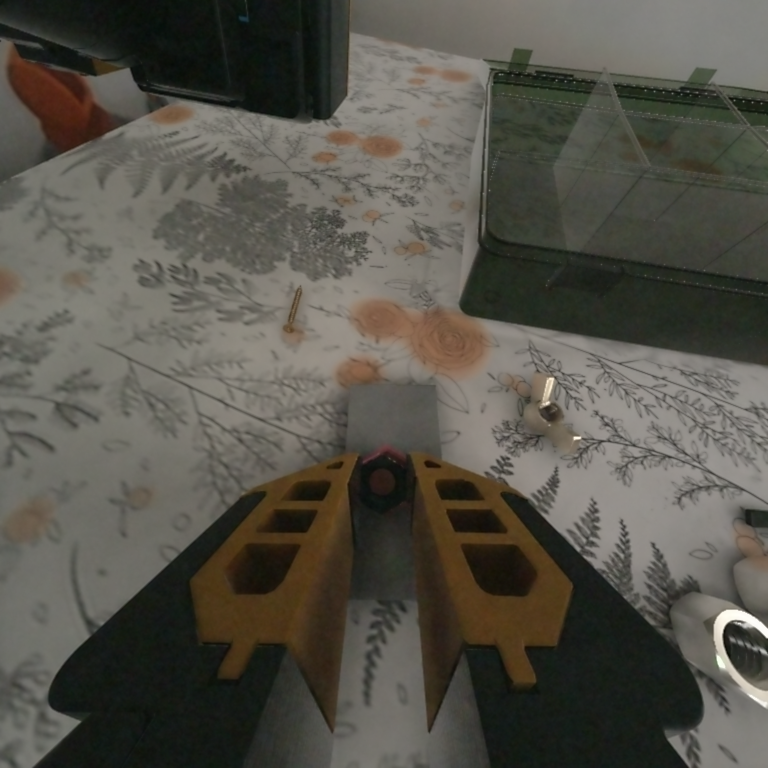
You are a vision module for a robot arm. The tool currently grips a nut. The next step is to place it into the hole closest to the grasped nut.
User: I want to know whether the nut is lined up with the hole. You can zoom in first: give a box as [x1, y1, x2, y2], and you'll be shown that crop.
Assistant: [300, 420, 440, 560]
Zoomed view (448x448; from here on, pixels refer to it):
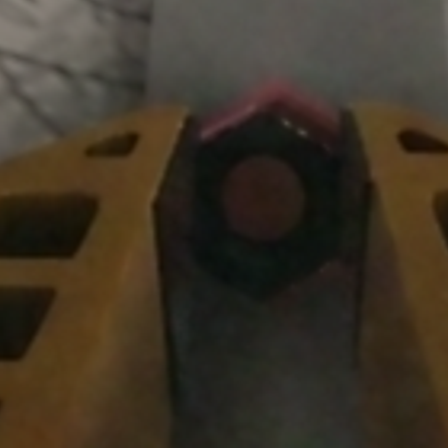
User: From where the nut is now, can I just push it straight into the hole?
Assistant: No. Swing the nut's upper end 2.3° right and 9.8° toward the top of the picture, pivoting on its bottom. Shift the nut 2 mm right. Then guide it straight in.
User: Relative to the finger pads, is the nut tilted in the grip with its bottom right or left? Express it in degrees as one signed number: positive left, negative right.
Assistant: 0.1
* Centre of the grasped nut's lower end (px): [263, 195]
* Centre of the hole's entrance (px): [277, 187]
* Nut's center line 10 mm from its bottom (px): [262, 204]
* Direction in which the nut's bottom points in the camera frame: [0.01, 0.26, 0.96]
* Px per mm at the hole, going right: 7.9
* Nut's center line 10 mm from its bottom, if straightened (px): [265, 188]
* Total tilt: 10.1°
